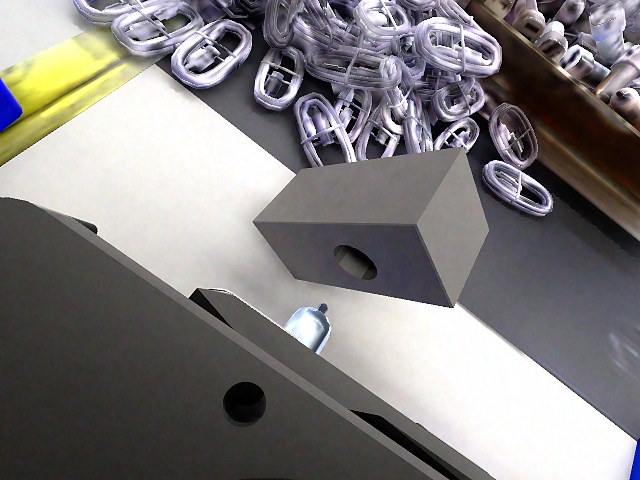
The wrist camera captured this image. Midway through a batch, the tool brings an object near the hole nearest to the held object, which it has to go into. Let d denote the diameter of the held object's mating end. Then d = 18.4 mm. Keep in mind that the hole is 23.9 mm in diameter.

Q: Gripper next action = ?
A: It's lined up and straight, so push it straight in.
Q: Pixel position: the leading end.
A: (325, 304)
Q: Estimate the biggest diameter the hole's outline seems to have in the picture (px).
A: 50
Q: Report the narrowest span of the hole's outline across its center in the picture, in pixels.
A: 25
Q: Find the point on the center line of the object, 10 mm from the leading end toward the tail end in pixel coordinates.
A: (313, 322)
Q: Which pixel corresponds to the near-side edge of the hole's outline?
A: (362, 252)
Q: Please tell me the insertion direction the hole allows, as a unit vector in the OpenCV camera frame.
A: [0.54, -0.69, 0.49]
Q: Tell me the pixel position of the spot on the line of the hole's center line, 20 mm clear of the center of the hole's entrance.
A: (333, 294)
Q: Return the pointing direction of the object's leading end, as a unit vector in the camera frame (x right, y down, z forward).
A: [0.52, -0.69, 0.50]
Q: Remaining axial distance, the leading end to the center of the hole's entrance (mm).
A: 26 mm
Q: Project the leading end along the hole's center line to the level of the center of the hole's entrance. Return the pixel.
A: (353, 262)
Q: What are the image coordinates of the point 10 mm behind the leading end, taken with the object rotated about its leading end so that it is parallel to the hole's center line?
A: (313, 322)
